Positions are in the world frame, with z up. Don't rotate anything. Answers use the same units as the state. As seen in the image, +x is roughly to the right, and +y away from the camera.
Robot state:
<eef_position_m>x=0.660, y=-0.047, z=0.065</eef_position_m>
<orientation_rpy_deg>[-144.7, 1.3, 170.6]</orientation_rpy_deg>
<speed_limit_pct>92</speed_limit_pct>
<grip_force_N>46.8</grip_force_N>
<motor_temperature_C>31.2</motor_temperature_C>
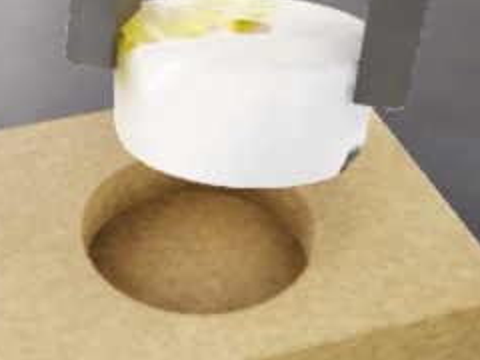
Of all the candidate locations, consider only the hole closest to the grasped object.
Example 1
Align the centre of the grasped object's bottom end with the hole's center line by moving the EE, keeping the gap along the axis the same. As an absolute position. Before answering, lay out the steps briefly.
Now at x=0.660, y=-0.047, z=0.065
Move by x=-0.006, y=-0.003, z=0.000
x: 0.660 - 0.006 = 0.654
y: -0.047 - 0.003 = -0.050
z: 0.065 + 0.000 = 0.065
=> x=0.654, y=-0.050, z=0.065
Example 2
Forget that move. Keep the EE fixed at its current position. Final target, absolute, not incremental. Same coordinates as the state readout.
x=0.660, y=-0.047, z=0.065
